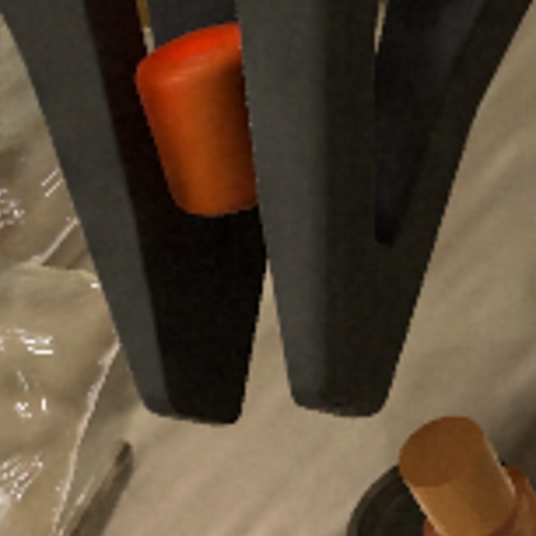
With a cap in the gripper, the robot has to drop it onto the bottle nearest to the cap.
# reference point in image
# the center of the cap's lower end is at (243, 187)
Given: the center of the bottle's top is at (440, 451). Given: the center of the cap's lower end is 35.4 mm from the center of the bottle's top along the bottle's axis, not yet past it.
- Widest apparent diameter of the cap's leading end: 140 px
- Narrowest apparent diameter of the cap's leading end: 49 px
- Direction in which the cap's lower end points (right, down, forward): [0.29, 0.81, 0.51]
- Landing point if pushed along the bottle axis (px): (397, 434)
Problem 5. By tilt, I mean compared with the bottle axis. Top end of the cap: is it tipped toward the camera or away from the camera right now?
away
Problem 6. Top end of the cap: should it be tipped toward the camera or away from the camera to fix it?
toward
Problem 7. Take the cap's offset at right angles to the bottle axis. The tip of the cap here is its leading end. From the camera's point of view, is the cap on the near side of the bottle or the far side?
The far side.
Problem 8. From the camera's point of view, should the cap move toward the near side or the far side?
Toward the near side.
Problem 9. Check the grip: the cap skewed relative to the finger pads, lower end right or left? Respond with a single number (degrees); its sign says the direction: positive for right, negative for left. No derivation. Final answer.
+1
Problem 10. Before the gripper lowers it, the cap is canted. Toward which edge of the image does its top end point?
Right
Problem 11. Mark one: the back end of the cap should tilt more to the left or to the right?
left
